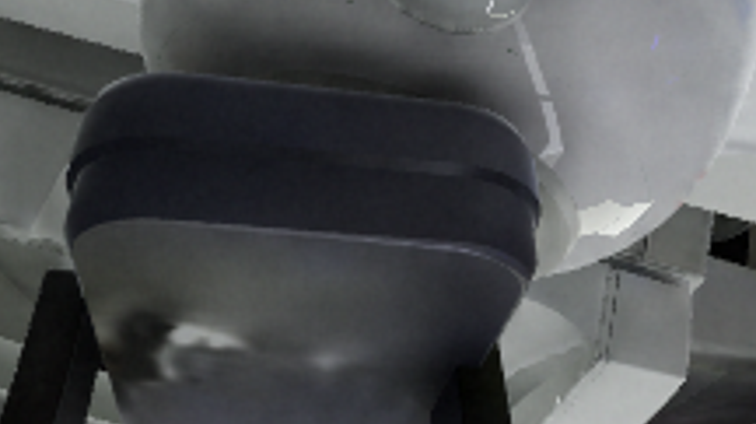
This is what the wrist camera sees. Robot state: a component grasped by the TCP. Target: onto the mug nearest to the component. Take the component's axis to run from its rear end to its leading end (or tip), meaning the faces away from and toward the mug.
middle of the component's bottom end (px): [296, 260]
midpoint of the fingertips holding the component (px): [271, 299]
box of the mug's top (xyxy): [194, 85, 572, 289]
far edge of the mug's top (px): [348, 265]
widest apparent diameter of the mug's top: 395 px
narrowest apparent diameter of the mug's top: 169 px
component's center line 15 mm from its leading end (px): [290, 345]
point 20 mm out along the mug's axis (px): [339, 310]
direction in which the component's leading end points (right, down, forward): [0.02, -0.81, 0.59]
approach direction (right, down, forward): [0.30, -0.82, 0.48]
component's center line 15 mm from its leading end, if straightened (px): [265, 344]
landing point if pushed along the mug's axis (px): [320, 194]
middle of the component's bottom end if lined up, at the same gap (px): [352, 271]
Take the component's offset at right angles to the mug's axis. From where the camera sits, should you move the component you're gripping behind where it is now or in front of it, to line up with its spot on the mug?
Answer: In front
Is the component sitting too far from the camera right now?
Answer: Yes
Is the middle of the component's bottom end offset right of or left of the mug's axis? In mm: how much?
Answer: left, 9.6 mm
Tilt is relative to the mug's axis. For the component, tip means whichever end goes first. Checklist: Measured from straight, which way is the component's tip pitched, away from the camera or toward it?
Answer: The tip is pitched 9° away from the camera.
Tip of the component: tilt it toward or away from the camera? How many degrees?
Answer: Toward, 9°
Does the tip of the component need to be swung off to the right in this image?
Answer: Yes.
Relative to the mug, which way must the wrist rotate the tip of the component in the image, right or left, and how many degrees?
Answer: Right, 15 degrees
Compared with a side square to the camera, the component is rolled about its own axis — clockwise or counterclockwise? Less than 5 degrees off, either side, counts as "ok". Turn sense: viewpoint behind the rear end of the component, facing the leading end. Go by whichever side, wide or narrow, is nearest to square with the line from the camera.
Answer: ok
